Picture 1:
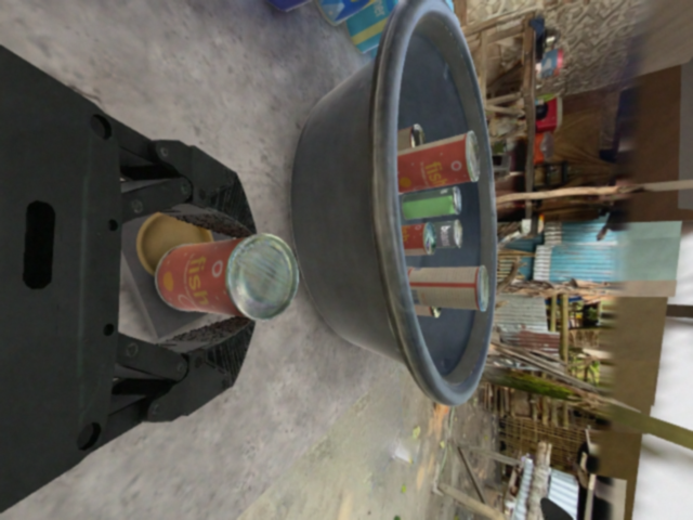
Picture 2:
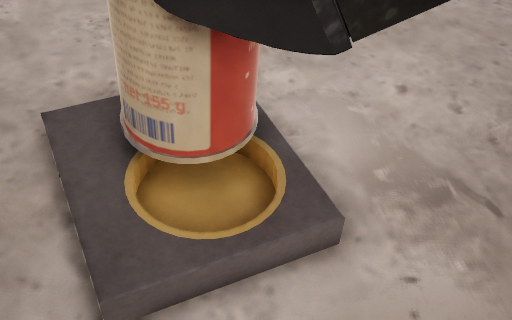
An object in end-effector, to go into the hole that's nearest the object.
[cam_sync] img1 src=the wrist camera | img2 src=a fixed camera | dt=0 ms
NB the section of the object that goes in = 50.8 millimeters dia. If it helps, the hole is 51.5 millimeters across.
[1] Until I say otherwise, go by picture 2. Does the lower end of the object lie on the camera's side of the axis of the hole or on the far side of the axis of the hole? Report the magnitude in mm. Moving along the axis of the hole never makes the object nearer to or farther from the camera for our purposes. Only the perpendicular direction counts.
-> 23.5 mm to the far side
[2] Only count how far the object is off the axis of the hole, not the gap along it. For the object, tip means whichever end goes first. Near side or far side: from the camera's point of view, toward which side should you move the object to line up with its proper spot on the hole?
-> Near side
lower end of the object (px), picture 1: x=191, y=277
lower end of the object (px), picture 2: x=189, y=117
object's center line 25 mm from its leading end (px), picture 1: x=209, y=277
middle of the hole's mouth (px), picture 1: x=179, y=246
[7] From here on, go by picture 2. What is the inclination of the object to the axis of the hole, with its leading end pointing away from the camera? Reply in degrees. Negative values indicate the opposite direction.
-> 0
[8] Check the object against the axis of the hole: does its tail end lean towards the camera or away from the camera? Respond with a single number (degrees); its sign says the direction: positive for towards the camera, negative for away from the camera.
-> 0
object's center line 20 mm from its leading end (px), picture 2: x=188, y=73
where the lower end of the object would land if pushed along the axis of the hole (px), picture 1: x=186, y=277
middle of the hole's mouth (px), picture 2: x=206, y=175
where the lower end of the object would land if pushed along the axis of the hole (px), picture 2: x=190, y=133
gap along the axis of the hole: 7.8 mm
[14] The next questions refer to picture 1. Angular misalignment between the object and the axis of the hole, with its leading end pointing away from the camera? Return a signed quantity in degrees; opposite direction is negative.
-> +1
